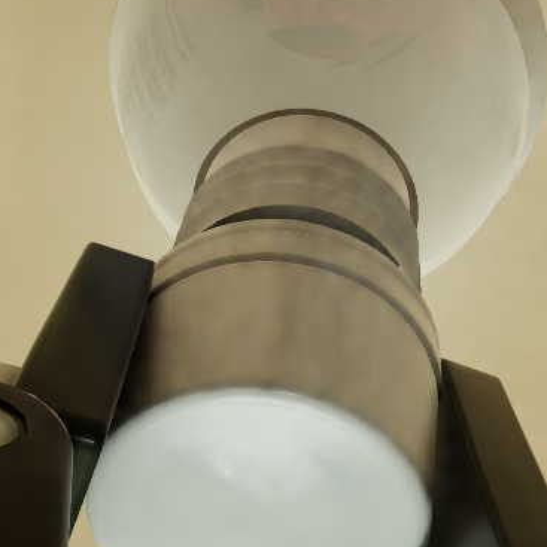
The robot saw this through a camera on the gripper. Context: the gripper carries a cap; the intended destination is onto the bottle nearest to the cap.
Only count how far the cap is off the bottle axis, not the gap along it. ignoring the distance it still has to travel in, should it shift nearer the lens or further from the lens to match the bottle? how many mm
nearer the lens, 5.0 mm
